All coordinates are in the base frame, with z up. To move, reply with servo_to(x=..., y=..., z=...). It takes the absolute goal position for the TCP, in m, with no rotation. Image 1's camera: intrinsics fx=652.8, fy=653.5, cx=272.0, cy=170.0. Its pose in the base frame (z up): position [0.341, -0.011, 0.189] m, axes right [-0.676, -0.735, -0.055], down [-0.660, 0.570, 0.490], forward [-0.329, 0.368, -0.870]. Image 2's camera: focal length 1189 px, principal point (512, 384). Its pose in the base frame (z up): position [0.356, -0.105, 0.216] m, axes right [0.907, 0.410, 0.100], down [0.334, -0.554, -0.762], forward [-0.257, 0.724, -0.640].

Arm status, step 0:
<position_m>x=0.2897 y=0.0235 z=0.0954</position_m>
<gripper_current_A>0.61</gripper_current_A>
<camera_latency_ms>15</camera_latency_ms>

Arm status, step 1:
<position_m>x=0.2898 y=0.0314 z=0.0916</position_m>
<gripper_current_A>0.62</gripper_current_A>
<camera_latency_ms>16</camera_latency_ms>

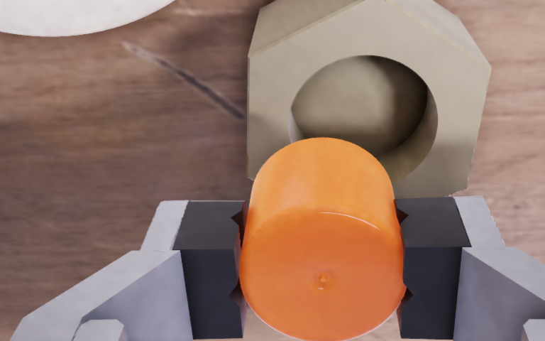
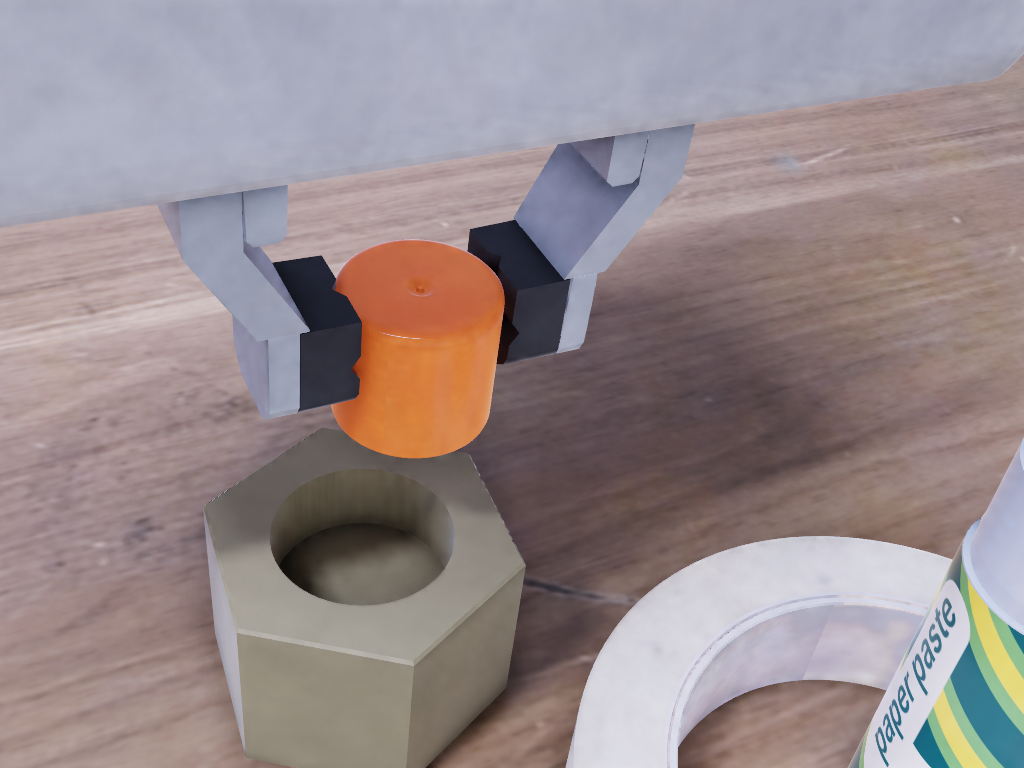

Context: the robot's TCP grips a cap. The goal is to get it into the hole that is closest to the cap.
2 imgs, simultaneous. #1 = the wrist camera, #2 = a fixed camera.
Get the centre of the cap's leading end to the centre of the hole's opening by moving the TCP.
servo_to(x=0.2865, y=0.0223, z=0.0662)

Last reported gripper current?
0.62 A

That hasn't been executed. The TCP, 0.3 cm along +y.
servo_to(x=0.2898, y=0.0344, z=0.0916)

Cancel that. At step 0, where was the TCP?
x=0.2897 y=0.0235 z=0.0954
